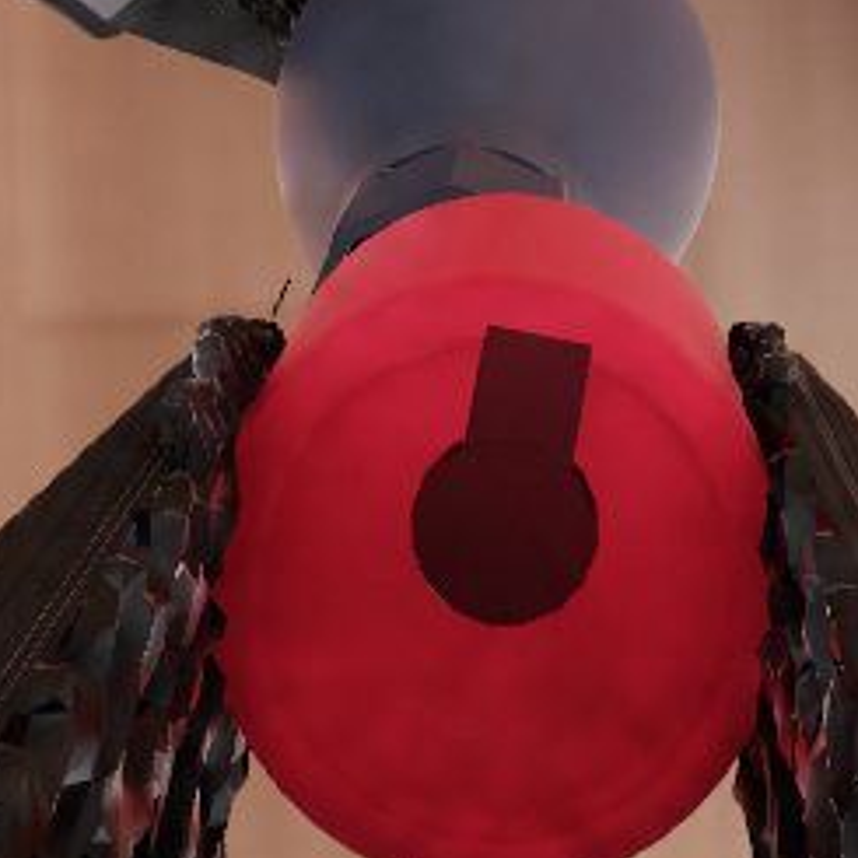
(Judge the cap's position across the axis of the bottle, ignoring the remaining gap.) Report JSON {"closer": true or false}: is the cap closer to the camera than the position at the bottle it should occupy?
{"closer": true}
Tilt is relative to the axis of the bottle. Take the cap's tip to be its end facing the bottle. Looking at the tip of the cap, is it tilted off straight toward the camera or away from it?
Away
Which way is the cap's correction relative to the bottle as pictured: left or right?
Left
